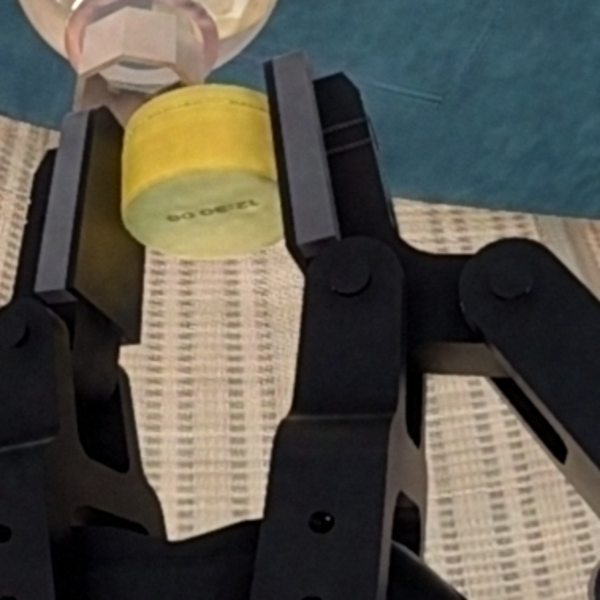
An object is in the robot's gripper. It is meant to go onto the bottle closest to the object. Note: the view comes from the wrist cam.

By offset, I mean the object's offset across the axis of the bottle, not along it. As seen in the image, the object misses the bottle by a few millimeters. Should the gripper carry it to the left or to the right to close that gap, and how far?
To the left, 13.2 mm
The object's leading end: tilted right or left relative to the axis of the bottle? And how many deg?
1 deg left
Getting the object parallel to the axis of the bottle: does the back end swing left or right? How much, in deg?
1 deg left
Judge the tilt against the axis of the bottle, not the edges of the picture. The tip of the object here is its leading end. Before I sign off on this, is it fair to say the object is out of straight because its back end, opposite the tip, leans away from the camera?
Yes
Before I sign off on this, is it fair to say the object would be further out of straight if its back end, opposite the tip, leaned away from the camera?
Yes
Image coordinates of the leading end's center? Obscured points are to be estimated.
(209, 138)
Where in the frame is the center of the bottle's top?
(137, 102)
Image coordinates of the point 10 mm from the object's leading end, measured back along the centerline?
(212, 185)
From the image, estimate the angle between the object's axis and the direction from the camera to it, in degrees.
53
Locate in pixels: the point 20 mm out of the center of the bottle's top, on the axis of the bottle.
(131, 188)
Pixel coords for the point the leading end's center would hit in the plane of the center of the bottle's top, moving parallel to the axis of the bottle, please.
(208, 103)
